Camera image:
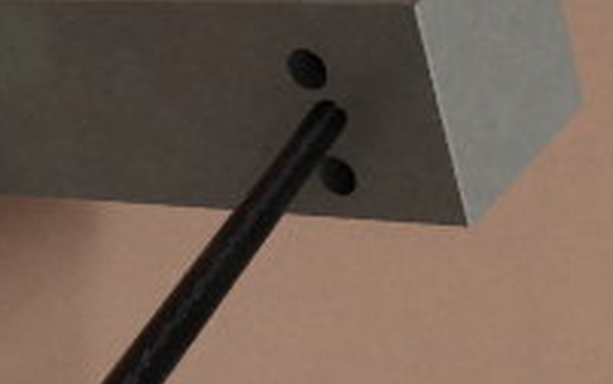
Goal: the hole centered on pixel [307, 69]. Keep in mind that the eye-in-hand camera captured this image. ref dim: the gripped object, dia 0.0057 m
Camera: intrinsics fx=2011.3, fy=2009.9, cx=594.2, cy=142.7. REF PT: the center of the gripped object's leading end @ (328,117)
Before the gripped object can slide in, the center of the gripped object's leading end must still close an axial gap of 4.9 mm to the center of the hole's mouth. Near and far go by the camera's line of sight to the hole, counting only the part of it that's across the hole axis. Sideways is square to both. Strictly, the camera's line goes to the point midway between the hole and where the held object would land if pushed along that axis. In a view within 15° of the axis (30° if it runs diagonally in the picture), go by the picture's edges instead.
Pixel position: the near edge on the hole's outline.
(320,58)
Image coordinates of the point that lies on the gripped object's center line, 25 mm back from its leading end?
(277,187)
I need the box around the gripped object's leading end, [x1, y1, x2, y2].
[310, 99, 347, 135]
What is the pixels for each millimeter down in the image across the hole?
6.7
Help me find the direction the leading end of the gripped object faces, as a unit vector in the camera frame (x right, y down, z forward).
[0.16, -0.40, 0.90]
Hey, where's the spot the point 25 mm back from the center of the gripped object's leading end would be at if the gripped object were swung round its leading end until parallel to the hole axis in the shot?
(234,201)
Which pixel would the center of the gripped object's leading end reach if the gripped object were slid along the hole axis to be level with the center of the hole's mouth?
(345,102)
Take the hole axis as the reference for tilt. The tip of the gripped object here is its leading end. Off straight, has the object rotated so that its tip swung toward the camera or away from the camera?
Away from the camera
